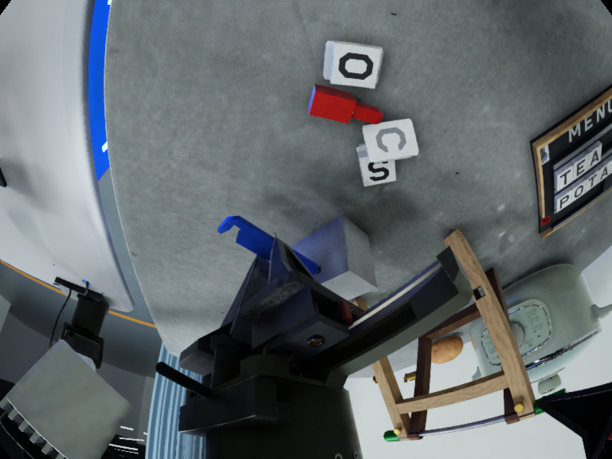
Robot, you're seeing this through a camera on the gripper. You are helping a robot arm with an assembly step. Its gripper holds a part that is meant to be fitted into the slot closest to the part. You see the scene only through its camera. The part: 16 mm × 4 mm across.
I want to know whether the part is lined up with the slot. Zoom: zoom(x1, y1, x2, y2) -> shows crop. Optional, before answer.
zoom(240, 190, 350, 300)
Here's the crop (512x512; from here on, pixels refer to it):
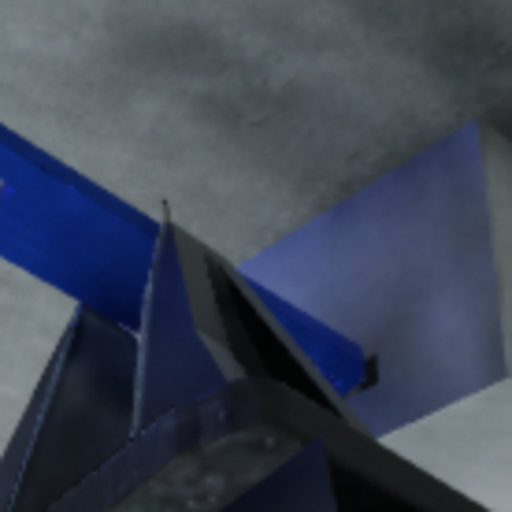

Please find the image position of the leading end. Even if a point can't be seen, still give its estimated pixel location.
(339, 389)

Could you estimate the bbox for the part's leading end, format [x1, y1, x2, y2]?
[308, 358, 371, 420]

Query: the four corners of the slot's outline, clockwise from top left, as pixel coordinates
(298, 393), (377, 352), (378, 382), (298, 422)

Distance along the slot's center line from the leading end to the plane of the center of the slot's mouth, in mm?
2.6 mm

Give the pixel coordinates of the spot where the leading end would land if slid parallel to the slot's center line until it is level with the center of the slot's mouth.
(350, 395)

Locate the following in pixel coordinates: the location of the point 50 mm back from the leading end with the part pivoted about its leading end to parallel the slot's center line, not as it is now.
(89, 248)

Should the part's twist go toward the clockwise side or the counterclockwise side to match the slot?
clockwise

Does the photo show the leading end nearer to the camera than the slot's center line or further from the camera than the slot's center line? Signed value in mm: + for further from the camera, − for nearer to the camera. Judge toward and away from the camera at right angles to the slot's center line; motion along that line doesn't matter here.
-3.8

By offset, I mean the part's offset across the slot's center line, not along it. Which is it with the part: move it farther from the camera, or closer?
Move it farther from the camera, 3.8 mm.

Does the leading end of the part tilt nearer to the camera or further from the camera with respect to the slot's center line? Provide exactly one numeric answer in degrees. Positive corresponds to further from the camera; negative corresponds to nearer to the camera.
0

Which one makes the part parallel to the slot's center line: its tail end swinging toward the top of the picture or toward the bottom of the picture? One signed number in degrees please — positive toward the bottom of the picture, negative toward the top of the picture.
0

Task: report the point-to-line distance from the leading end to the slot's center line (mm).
3.8 mm
